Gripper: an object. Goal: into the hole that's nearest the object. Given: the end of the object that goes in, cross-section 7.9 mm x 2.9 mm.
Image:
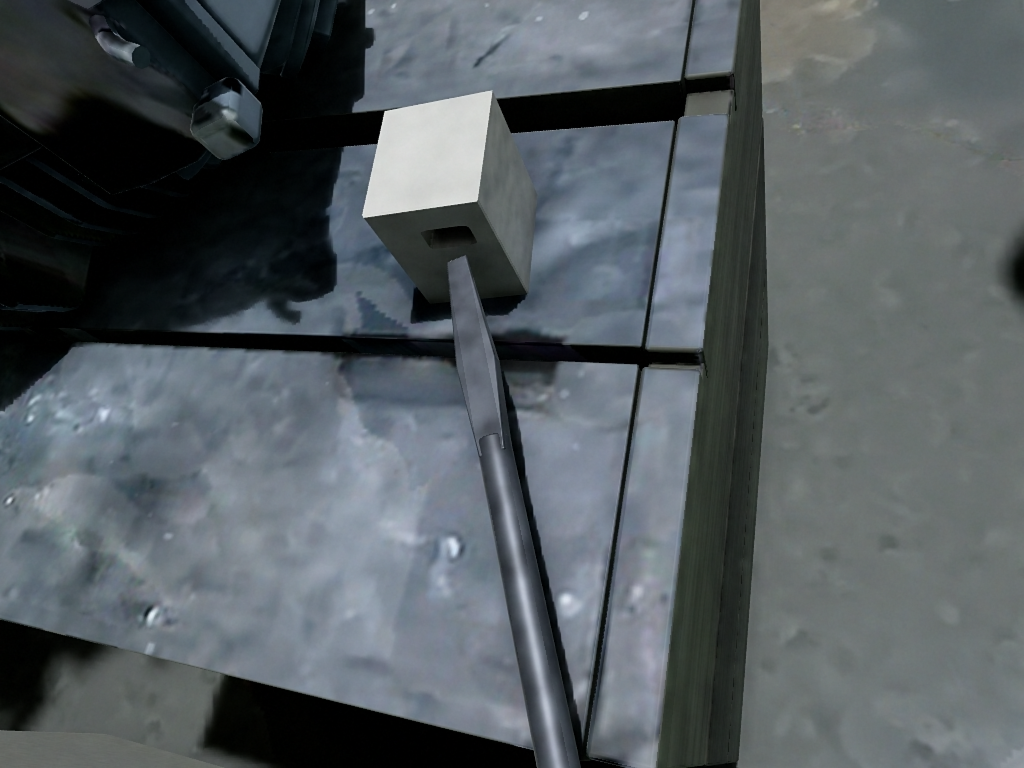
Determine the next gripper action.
Tilt the object's rear end 15 degrees left and 8 degrees away from the camera, pivoting on its leading end. Move the object 2.5 mm left and 2.2 mm toward the camera. Then push it straight in.
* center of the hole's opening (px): (448, 237)
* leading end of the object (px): (456, 259)
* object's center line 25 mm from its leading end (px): (474, 346)
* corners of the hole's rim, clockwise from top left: (418, 231), (467, 224), (478, 243), (431, 249)
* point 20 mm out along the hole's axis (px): (437, 311)
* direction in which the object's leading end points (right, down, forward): [-0.19, -0.84, 0.50]
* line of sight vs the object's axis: 50 degrees
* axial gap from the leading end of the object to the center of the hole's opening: 4.2 mm
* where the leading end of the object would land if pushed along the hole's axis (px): (458, 244)
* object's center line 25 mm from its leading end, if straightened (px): (443, 353)
